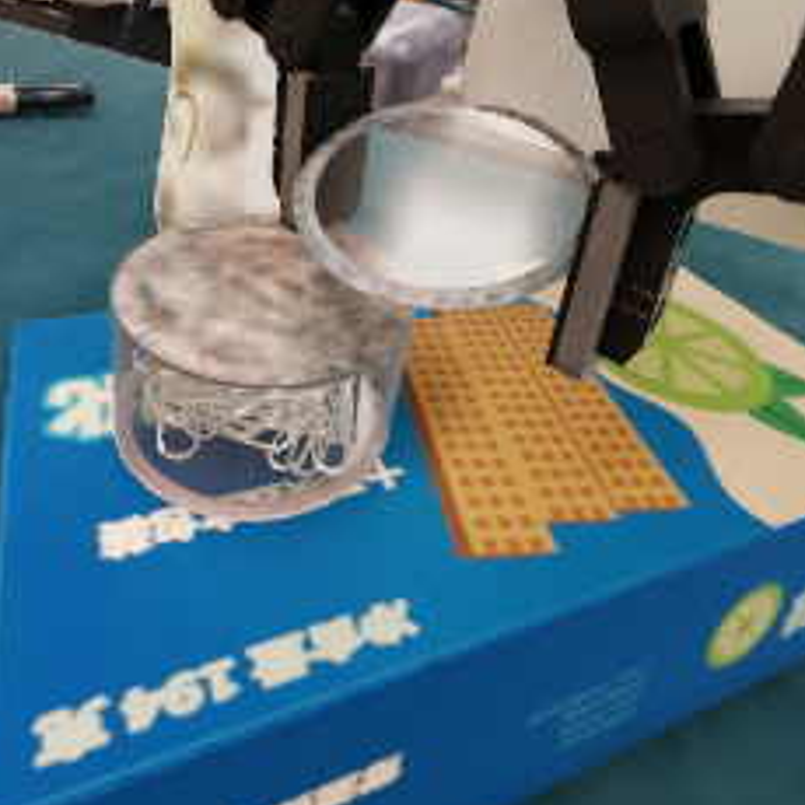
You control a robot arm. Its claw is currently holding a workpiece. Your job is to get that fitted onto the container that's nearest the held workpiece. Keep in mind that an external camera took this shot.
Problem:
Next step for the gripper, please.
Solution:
Swing the workpiece's upper end 10 degrees to the right and 17 degrees away from the viewer, pivoting on its bottom. Shift the workpiece 32 mm to the left and 10 mm toward the viewer. Then slide it straight on.
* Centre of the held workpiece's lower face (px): [446, 206]
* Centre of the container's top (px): [269, 282]
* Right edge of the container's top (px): [418, 305]
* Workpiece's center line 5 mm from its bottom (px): [446, 187]
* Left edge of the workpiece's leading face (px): [300, 205]
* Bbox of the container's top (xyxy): [109, 212, 418, 388]
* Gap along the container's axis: 17 mm
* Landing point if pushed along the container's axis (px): [433, 279]
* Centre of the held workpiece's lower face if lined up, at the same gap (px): [278, 205]
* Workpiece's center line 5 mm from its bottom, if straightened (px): [451, 184]
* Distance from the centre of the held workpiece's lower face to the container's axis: 34 mm
